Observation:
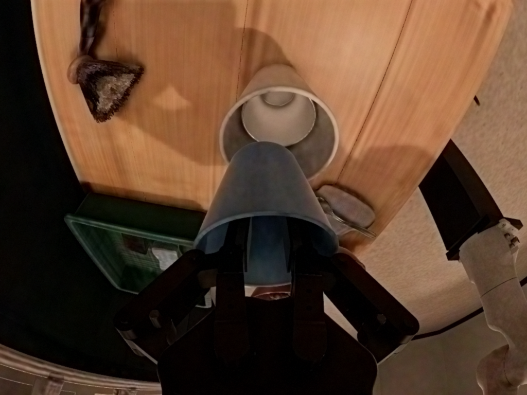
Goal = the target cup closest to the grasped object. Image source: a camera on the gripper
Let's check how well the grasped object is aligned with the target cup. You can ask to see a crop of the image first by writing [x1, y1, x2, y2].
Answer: [130, 0, 420, 290]
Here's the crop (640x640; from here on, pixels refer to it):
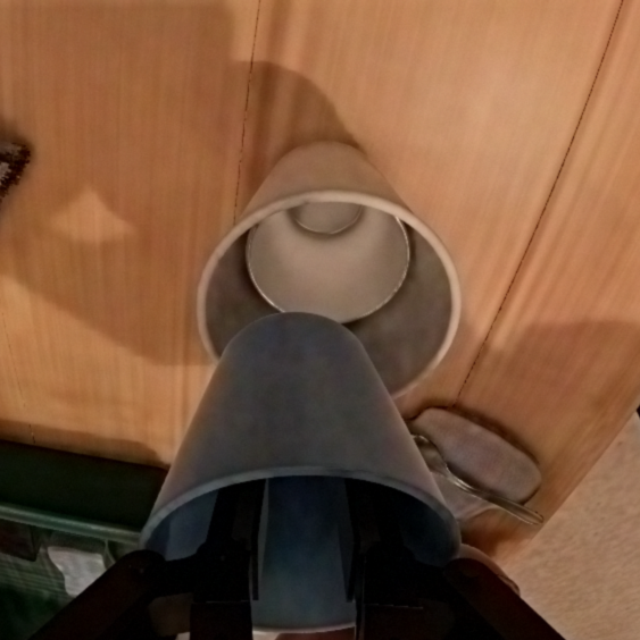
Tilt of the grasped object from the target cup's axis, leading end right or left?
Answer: left
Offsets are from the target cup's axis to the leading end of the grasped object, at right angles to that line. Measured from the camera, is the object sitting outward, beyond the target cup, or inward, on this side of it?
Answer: Outward
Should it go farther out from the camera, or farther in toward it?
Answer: Farther in toward the camera, 17 mm.
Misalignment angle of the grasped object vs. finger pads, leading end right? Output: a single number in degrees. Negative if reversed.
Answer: -2
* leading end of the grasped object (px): (293, 369)
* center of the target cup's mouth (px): (328, 320)
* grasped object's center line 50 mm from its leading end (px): (297, 480)
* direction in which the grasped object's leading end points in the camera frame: [-0.02, -0.73, 0.68]
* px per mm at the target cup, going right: 2.9
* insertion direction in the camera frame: [0.04, -0.73, 0.68]
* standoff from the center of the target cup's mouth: 7 mm
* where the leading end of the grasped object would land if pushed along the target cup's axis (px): (294, 357)
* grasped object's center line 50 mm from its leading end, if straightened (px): (287, 481)
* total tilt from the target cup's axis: 3°
